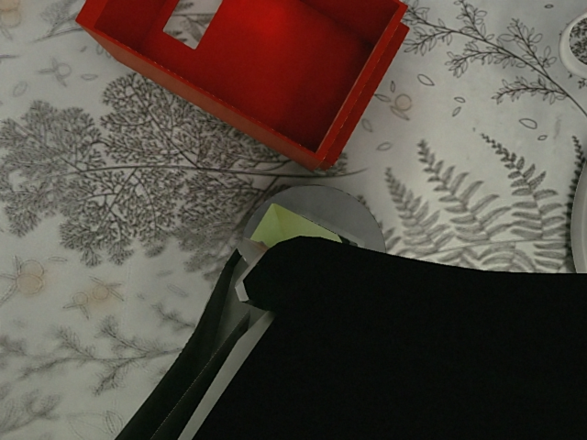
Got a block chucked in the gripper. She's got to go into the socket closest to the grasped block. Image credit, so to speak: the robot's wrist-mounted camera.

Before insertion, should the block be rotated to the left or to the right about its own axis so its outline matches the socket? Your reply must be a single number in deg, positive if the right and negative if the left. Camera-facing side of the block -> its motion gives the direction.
-2

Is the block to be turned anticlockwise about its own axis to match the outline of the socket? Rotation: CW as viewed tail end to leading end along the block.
Yes

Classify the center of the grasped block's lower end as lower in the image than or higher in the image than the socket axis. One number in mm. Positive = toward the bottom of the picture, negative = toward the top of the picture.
-6

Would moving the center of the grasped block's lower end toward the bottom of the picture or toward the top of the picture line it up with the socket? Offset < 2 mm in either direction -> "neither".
Down

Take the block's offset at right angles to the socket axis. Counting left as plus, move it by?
-11 mm

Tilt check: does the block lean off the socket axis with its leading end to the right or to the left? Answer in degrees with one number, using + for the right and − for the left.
-7

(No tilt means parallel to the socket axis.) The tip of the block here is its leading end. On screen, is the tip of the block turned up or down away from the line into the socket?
up
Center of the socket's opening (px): [313, 259]
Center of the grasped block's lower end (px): [286, 249]
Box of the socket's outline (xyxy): [267, 213, 359, 304]
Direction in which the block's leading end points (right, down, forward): [-0.17, -0.41, 0.90]

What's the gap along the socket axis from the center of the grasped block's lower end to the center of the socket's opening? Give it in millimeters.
Unclear from nearly end-on: about 20 to 35 mm. A look from the side would help.
